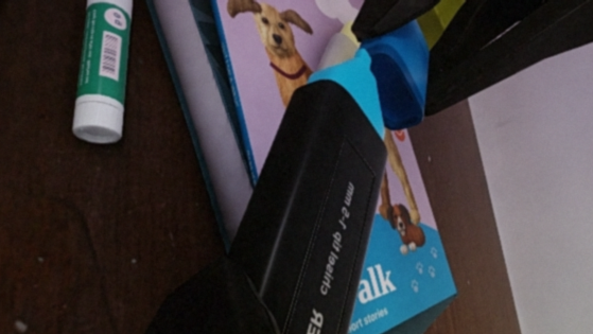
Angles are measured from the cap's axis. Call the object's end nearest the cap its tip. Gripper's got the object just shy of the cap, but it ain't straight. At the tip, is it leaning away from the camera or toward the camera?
Toward
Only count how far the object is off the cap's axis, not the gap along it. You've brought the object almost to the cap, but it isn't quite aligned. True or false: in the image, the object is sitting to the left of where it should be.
True
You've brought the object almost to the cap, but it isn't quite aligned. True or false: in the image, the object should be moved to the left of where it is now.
False
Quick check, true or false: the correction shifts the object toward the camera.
False
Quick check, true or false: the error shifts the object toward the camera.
True
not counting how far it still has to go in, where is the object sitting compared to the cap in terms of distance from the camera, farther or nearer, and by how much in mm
nearer, 14 mm
